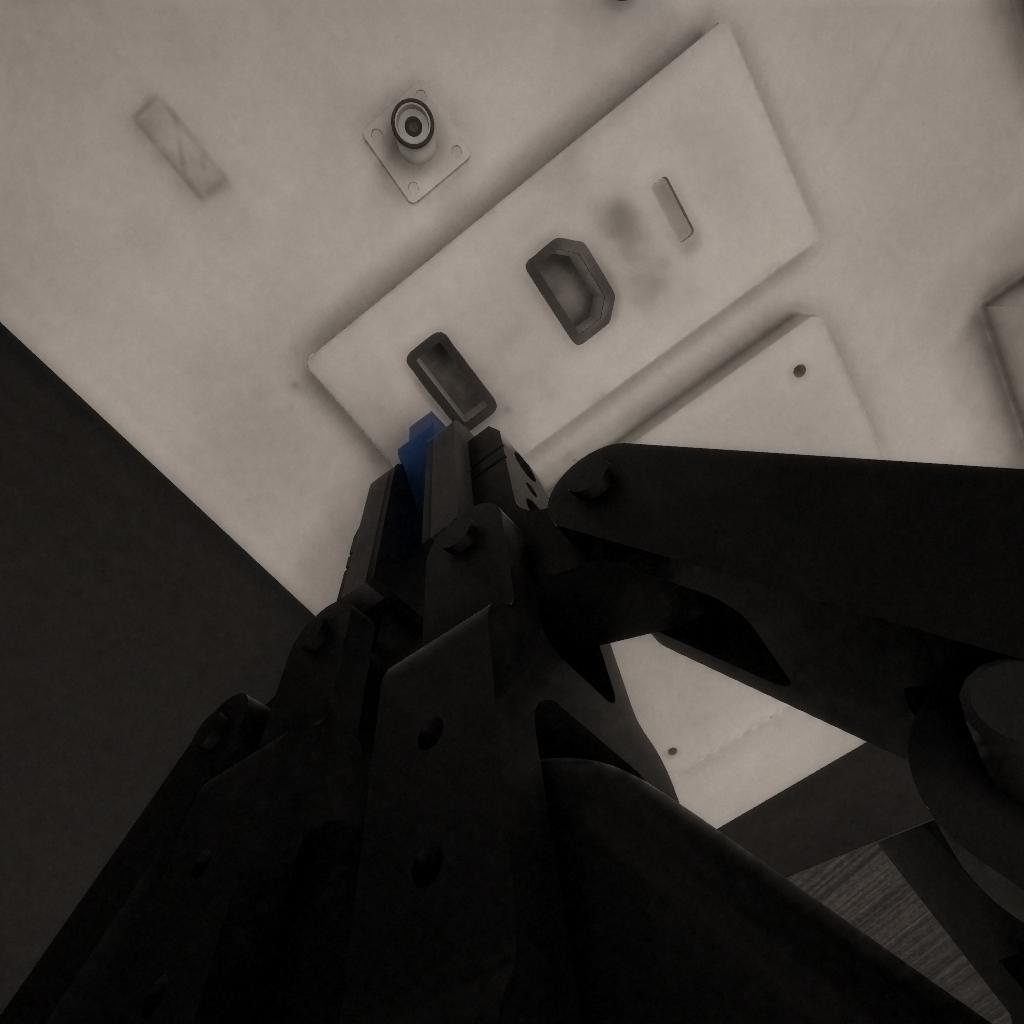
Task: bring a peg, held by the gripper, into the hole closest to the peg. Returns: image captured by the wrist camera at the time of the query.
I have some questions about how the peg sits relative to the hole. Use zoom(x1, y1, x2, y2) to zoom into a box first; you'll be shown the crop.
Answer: zoom(280, 290, 540, 550)
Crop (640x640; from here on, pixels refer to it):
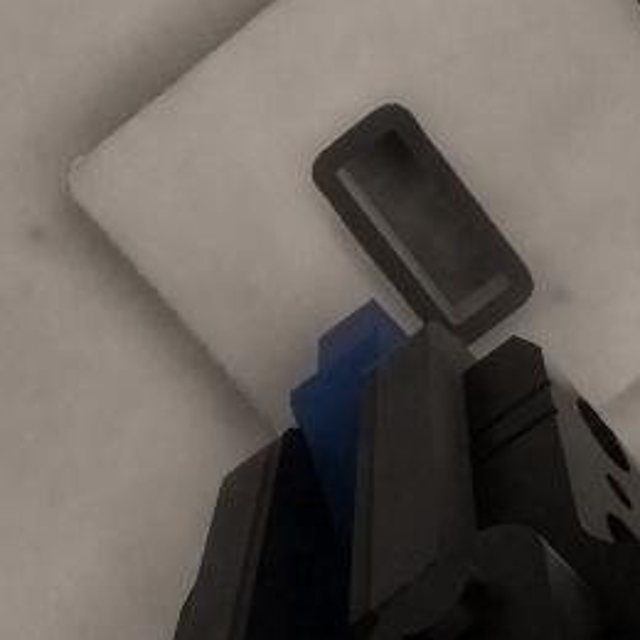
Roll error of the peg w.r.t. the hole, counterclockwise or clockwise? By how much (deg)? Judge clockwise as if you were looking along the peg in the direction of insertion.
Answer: Counterclockwise, 1 degree
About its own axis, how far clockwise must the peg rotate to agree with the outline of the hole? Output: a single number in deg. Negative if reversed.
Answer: 1
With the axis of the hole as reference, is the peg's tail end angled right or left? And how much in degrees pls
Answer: Right, 2 degrees
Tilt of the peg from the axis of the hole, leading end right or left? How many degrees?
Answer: Left, 2 degrees
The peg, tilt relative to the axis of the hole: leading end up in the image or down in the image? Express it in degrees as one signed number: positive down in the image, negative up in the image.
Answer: -15
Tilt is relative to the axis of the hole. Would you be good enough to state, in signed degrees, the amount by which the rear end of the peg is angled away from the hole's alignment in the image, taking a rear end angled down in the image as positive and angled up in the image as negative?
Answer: +15°
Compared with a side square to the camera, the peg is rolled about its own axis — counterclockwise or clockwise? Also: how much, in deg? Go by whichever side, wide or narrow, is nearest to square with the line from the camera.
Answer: Counterclockwise, 35 degrees
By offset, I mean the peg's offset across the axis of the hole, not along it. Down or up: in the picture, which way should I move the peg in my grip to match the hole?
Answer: up
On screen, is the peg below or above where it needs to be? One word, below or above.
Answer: below
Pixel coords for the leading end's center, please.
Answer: [409, 385]
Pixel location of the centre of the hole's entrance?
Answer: [425, 230]
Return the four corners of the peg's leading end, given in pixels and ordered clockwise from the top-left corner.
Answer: [318, 338], [372, 296], [496, 429], [444, 465]
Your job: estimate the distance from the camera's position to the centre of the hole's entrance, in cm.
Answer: 13.9 cm
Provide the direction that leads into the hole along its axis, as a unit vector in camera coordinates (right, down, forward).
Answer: [-0.10, -0.37, 0.92]
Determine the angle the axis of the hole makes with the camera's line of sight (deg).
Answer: 8 degrees
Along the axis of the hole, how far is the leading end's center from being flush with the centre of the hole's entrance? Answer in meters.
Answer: Can't tell exactly from nearly end-on: probably 0.002 to 0.017 m. A look from the side would help.
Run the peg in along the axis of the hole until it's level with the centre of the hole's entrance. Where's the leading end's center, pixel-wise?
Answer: [410, 351]
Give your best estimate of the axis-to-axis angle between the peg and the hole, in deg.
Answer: 15 degrees
